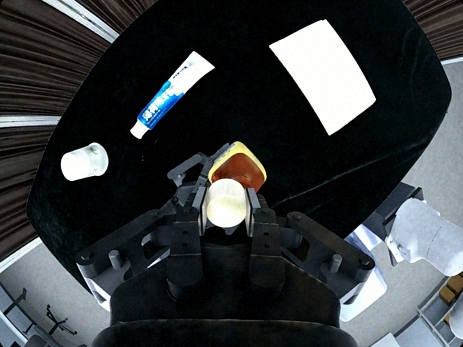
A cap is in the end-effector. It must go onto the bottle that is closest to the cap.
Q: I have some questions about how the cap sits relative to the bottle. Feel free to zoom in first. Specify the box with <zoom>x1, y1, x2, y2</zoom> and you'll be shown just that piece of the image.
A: <zoom>170, 150, 270, 250</zoom>
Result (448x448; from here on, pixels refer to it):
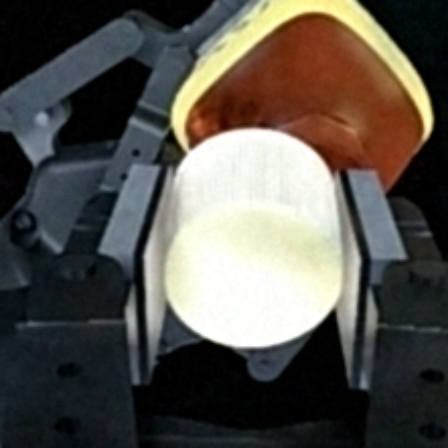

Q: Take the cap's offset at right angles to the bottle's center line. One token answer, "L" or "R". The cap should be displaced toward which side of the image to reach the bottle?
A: R

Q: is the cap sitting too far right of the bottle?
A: no

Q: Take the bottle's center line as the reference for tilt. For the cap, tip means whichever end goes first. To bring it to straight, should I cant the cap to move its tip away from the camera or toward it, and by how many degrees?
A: Tip away from the camera, 13.0°

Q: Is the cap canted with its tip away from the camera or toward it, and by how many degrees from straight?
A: Tip toward the camera, 13.0°

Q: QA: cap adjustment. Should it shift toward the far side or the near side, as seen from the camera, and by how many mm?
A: Far side, 3.5 mm
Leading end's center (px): (255, 200)
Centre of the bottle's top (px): (318, 197)
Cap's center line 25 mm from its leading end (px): (253, 281)
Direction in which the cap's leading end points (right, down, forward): [-0.01, -0.43, 0.90]
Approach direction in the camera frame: [0.00, -0.21, 0.98]
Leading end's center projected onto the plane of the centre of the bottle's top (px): (256, 182)
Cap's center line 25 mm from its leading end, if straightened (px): (251, 250)
